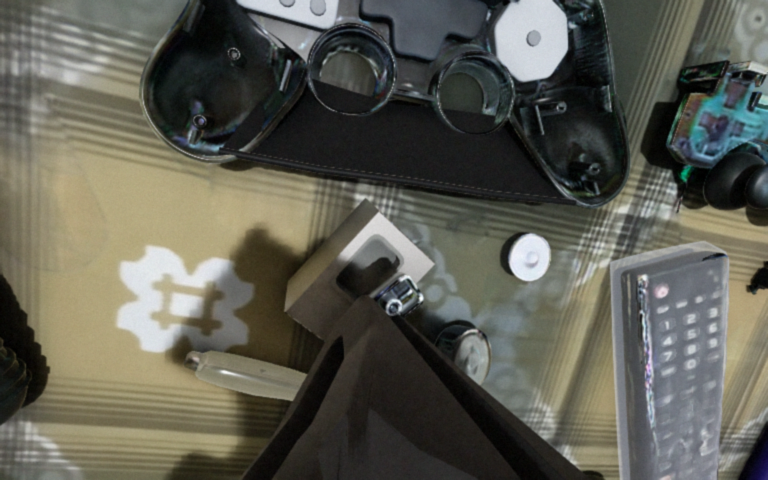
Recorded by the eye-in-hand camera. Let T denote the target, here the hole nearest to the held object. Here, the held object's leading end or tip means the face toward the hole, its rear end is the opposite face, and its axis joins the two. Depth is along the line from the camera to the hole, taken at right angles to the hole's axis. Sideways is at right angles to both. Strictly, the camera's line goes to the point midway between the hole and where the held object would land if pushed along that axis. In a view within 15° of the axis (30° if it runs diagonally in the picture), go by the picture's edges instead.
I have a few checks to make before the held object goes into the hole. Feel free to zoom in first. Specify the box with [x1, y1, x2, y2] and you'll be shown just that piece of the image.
[310, 210, 470, 370]
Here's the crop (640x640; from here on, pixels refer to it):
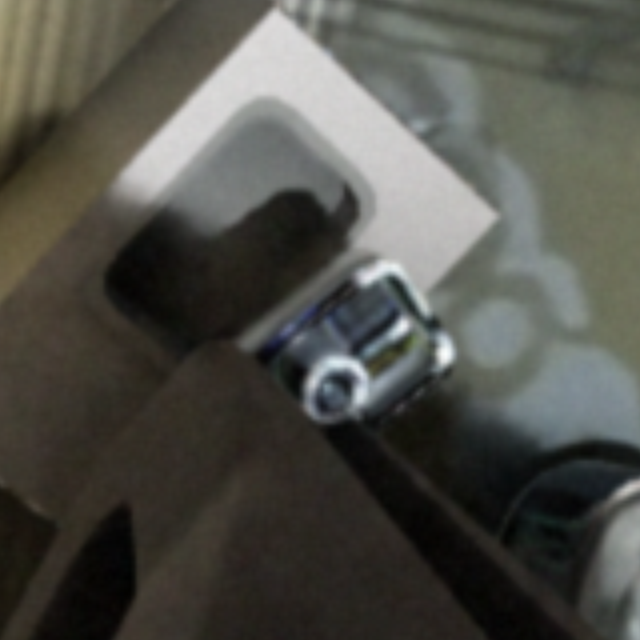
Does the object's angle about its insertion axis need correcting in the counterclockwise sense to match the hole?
Yes.
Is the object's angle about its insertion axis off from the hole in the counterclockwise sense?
No.
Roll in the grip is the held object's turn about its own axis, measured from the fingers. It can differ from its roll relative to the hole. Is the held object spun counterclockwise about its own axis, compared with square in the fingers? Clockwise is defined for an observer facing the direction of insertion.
No
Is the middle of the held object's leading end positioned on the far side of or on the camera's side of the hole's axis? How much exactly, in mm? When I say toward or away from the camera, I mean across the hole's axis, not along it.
Far side, 2 mm
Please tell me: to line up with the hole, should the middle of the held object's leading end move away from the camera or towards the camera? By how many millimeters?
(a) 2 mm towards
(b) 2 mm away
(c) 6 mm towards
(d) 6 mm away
a
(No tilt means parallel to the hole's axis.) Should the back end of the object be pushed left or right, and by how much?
Left, 9°
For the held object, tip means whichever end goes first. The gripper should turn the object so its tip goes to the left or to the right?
So the tip goes to the right.
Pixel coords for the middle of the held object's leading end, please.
(298, 368)
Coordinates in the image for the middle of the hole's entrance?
(234, 246)
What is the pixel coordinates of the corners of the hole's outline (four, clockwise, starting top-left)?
(260, 101), (378, 207), (209, 386), (86, 287)
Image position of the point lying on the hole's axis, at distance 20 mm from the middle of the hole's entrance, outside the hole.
(277, 335)
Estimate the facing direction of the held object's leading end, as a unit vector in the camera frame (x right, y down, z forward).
[-0.31, -0.14, 0.94]
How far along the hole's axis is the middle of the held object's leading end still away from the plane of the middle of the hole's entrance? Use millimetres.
23 mm
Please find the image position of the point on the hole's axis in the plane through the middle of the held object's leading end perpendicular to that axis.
(284, 350)
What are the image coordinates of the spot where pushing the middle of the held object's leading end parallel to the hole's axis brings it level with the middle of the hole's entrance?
(246, 262)
